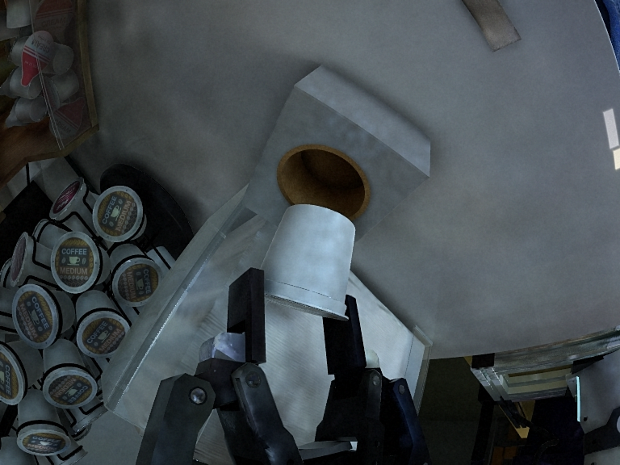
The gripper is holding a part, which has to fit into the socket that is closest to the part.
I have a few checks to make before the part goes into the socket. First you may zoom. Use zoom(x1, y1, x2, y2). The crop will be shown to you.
zoom(230, 160, 460, 390)
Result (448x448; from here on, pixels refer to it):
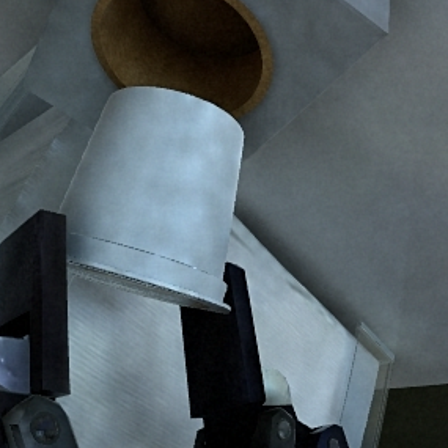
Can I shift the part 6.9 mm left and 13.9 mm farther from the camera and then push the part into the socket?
Not yet. That move goes the wrong way. Swing the part's tail end 9° left and 20° closer to the camera, pivoting on its leading end. Shift the part 6.9 mm left and 13.9 mm closer to the camera. Then push it straight in.
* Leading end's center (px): [175, 119]
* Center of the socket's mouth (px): [178, 54]
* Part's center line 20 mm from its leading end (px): [155, 190]
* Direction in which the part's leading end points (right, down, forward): [0.27, -0.91, 0.32]
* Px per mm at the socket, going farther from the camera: 2.9
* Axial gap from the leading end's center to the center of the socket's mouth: 7.5 mm
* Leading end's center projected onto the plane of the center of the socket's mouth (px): [184, 100]
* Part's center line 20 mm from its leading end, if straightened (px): [149, 175]
